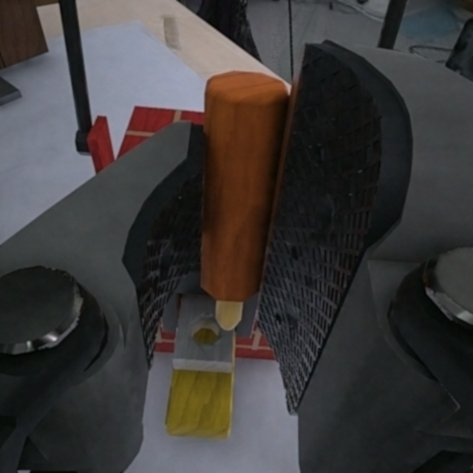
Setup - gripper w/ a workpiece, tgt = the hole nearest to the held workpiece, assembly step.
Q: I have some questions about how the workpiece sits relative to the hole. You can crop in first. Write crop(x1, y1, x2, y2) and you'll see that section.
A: crop(80, 200, 280, 400)
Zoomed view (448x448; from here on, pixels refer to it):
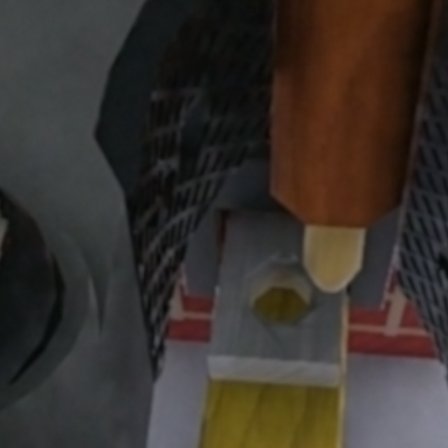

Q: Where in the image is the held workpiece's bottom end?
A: [330, 281]

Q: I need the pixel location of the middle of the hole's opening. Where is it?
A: [281, 291]

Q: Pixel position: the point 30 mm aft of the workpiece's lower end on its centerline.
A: [348, 66]

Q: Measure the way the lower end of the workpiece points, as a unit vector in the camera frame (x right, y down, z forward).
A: [-0.07, 0.77, 0.63]

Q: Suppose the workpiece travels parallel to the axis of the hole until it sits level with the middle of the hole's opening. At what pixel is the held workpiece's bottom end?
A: [323, 337]

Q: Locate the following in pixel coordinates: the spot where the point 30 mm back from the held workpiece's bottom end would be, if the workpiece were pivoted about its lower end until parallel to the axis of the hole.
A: [350, 114]

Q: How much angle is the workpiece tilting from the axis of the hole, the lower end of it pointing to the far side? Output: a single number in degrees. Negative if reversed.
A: -11.2

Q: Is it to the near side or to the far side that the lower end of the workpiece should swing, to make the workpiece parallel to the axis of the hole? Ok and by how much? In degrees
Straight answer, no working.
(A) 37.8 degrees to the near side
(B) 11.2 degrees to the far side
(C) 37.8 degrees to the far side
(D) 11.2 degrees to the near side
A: B

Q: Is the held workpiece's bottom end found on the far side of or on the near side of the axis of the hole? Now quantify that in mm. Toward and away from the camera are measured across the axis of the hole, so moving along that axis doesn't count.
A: near side, 5.6 mm

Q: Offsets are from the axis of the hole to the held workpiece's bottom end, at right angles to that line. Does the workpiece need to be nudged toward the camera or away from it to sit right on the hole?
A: Away from it

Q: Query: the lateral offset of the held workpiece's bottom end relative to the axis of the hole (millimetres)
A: 8.0 mm
